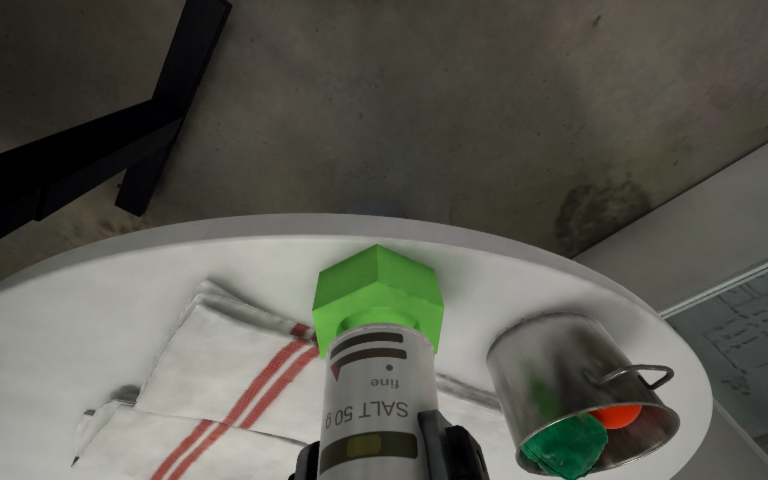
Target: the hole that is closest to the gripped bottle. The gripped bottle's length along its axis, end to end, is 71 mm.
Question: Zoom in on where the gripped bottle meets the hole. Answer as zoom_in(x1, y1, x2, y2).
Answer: zoom_in(200, 40, 640, 480)
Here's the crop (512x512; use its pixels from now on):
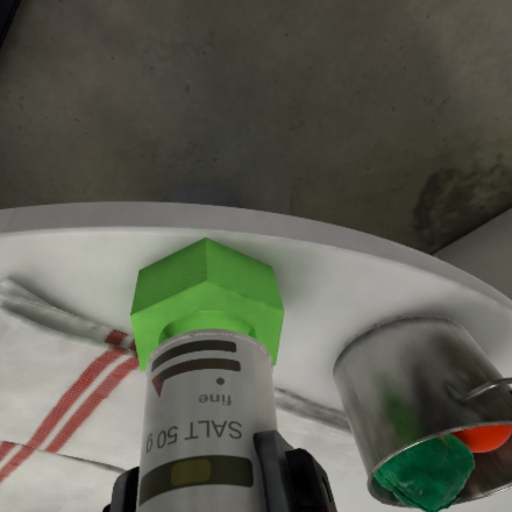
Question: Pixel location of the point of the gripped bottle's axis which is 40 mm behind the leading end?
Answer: [213, 493]
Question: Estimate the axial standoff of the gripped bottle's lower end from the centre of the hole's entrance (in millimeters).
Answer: 32 mm
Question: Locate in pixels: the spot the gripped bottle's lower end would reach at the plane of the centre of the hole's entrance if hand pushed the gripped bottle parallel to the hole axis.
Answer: [207, 303]
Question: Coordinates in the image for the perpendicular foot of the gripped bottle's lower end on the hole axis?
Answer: [210, 407]
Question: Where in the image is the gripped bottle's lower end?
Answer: [209, 367]
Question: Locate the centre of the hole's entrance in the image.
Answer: [208, 343]
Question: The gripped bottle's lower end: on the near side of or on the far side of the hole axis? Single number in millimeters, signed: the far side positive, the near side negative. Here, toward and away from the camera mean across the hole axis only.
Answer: -27
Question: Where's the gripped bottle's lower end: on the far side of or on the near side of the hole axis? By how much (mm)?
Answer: near side, 27 mm
